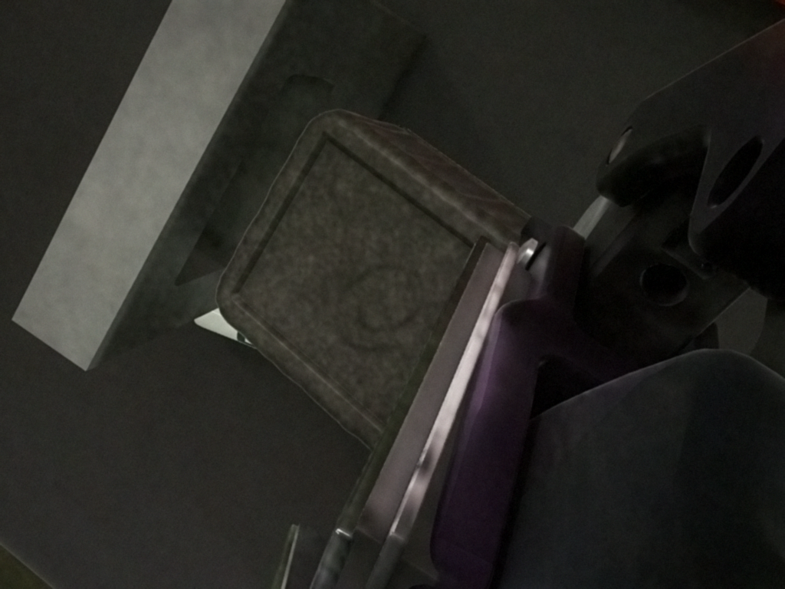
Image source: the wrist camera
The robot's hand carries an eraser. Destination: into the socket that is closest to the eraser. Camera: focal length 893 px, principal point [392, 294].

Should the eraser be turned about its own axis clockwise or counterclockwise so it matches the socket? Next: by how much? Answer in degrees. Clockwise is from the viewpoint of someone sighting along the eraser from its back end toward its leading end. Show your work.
Across its leading end, its midline runs from [250, 290] to [351, 117]
Matched to the socket, that would run from [249, 290] to [352, 117]
So it's rolled about 1° counterclockwise
So: 1 deg clockwise
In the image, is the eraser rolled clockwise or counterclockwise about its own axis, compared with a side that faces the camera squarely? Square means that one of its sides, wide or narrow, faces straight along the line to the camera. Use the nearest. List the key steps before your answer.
Across its leading end, its midline runs from [250, 290] to [351, 117]
Square to the camera, that would run from [235, 287] to [363, 125]
So it's rolled about 16° counterclockwise
So: counterclockwise
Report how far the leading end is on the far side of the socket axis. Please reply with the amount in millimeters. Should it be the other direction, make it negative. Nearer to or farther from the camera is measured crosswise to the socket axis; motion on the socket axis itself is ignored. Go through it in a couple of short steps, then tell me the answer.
Leading end at [299, 206], socket at [258, 179]
Gap along the axis ≈ 15.7 mm
Pushed straight in, it lands at [239, 167]
Its miss has a component of 22.3 px toward the camera
Scale that way ≈ 1.26 px/mm
Offset = 22.3 / 1.26 = 17.7 mm
So: -17.7
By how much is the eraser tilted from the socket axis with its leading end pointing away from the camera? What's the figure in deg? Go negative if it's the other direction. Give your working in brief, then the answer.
If it were straight, the eraser would be seen about 78° from end-on
It's seen about 61° from end-on
Its back end leans 78 - 61 = 17° toward the camera, so its leading end points away from the camera
So: +17
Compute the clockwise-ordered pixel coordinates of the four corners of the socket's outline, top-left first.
[291, 70], [337, 80], [232, 265], [170, 288]
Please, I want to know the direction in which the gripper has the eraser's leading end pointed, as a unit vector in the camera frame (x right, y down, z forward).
[-0.73, -0.59, 0.35]
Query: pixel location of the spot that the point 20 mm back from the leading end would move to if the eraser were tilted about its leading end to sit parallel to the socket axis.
[376, 257]
